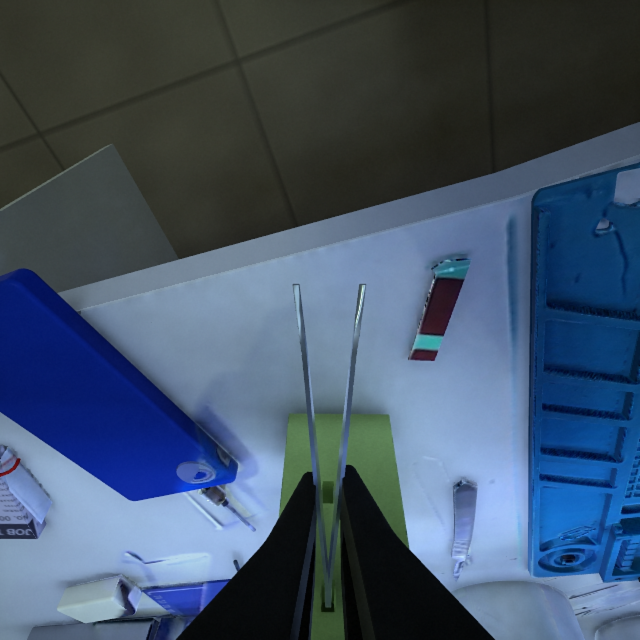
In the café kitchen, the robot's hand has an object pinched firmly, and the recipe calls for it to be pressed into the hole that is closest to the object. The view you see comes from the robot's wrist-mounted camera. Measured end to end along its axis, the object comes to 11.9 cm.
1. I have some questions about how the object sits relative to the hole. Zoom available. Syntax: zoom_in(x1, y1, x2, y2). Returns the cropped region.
zoom_in(270, 540, 370, 640)
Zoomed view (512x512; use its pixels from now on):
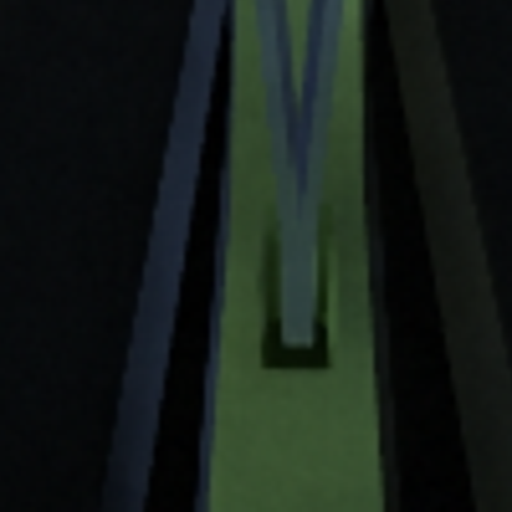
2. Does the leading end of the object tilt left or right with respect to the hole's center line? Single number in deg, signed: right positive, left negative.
1
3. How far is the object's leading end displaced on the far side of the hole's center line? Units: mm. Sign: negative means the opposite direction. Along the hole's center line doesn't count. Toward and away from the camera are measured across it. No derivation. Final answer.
-2
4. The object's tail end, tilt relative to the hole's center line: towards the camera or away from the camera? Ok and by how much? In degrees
5° away
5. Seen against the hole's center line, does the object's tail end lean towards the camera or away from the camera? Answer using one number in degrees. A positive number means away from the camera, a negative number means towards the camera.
5
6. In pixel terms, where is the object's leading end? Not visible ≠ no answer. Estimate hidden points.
[297, 305]
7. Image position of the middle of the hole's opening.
[298, 283]
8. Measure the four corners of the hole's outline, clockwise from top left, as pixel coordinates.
[259, 201], [336, 202], [339, 370], [257, 368]
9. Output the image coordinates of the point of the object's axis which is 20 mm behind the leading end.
[297, 150]
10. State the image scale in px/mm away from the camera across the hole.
17.0
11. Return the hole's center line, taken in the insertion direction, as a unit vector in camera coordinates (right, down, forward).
[0.00, 0.79, 0.61]
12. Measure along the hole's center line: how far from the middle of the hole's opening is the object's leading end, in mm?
1 mm
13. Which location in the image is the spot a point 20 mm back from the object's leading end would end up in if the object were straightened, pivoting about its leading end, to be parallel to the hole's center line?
[300, 180]
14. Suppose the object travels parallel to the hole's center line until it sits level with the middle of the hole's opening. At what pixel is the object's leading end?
[297, 310]
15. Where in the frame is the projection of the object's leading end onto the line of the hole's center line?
[298, 278]
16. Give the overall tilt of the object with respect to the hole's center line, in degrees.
5
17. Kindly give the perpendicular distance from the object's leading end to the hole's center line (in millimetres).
2
